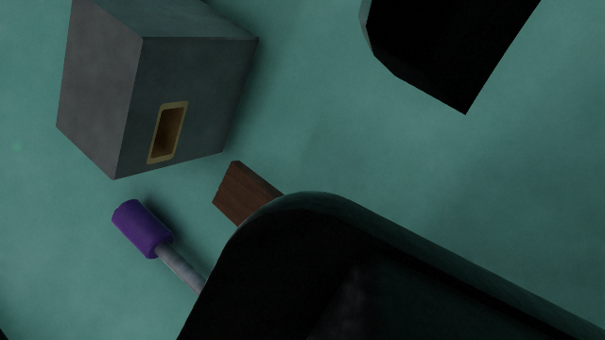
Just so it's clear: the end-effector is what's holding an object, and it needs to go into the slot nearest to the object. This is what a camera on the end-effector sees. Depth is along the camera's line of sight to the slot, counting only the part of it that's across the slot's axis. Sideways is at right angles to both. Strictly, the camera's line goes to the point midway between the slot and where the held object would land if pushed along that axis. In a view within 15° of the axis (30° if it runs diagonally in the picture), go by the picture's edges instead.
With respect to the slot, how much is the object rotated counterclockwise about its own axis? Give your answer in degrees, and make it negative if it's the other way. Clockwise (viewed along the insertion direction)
-9

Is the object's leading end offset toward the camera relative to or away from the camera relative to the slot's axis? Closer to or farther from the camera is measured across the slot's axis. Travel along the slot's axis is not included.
Away

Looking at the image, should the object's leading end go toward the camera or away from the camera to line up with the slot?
Toward

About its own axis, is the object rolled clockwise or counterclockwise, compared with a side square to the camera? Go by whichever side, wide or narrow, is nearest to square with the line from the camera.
Counterclockwise

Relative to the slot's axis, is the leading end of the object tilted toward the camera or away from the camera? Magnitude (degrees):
Toward, 1°
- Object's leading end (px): (224, 181)
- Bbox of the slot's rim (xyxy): [150, 106, 184, 158]
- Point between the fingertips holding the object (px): (338, 277)
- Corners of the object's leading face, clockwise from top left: (230, 160), (239, 159), (219, 201), (210, 203)
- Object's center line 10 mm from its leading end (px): (250, 203)
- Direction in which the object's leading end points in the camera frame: [-0.74, -0.56, 0.38]
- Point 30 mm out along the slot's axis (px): (241, 193)
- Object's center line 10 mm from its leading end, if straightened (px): (250, 202)
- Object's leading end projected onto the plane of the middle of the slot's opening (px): (172, 138)
